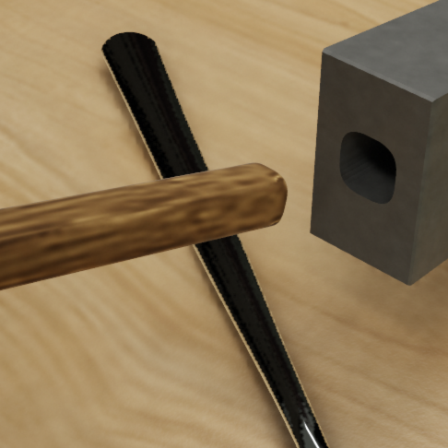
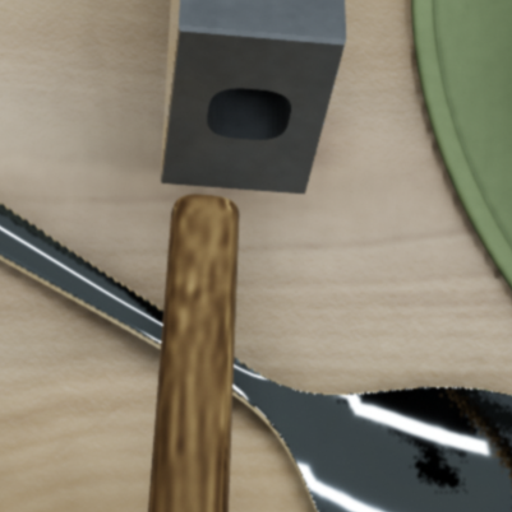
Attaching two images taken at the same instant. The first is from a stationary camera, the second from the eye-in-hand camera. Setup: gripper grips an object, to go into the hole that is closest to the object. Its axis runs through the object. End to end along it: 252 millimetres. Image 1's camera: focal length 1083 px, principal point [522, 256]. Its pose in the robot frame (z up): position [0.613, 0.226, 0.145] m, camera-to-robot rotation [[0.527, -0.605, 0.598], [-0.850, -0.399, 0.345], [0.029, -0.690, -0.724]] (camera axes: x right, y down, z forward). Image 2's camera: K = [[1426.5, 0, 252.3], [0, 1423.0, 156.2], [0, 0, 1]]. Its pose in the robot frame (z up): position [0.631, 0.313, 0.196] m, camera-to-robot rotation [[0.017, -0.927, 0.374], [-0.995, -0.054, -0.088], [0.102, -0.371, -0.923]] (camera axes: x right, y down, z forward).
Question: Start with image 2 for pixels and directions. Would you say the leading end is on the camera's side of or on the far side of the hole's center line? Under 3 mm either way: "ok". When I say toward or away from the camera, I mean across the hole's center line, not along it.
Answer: ok
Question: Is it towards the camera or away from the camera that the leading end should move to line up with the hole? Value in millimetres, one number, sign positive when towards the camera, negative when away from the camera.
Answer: -1
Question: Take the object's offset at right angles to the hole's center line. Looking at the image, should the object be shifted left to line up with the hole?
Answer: No
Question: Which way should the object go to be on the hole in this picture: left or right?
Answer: right
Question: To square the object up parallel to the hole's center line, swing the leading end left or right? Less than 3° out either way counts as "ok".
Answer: ok
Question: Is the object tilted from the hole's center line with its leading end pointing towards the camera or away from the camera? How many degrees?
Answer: 14° away
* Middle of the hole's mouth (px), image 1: [367, 168]
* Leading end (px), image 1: [266, 193]
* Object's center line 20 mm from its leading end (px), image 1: [141, 220]
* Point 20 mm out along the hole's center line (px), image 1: [263, 227]
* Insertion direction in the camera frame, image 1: [0.52, -0.42, 0.75]
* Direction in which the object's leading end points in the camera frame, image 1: [0.49, -0.20, 0.85]
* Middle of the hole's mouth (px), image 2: [248, 115]
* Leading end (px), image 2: [205, 216]
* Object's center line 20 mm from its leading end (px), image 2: [197, 355]
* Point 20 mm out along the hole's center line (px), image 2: [246, 264]
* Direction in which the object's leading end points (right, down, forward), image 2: [0.01, -0.65, 0.76]
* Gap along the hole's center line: 14 mm
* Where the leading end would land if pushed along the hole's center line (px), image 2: [208, 110]
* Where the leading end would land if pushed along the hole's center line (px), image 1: [340, 153]
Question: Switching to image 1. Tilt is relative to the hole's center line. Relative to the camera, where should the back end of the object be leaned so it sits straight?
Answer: Away from the camera
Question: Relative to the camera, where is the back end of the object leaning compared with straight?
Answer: Toward the camera
